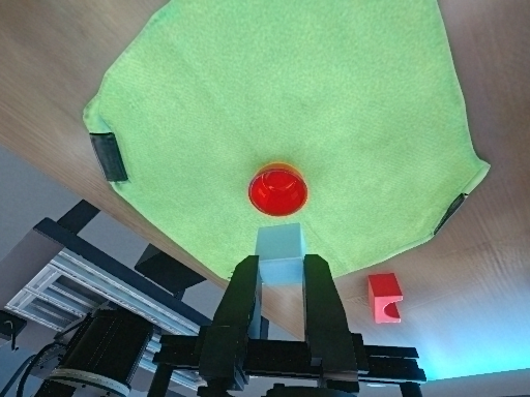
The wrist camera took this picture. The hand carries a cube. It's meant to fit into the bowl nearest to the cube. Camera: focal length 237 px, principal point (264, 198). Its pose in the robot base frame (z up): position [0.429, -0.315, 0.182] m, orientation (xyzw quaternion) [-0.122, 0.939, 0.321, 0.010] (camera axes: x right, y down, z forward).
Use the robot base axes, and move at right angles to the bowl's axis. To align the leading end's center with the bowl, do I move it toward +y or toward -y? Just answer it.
+y
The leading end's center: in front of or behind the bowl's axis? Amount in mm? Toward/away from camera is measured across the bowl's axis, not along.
in front, 8.4 mm
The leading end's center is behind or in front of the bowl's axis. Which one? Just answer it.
in front
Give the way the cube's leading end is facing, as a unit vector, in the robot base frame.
[0.03, -0.06, -1.00]
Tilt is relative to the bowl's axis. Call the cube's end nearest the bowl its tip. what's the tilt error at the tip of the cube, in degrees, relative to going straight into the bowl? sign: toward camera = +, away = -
+4°
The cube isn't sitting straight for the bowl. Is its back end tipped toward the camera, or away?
Away
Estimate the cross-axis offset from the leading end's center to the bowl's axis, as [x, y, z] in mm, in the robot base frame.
[3.8, 9.4, 0.0]
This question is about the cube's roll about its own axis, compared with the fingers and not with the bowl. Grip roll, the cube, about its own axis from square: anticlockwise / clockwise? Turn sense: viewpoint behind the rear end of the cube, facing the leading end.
anticlockwise
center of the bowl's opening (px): (277, 194)
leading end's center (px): (282, 237)
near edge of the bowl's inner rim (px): (279, 171)
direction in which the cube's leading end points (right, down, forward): [0.08, -0.65, 0.75]
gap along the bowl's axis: 54.1 mm
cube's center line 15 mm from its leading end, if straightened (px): (281, 258)
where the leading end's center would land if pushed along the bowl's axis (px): (285, 186)
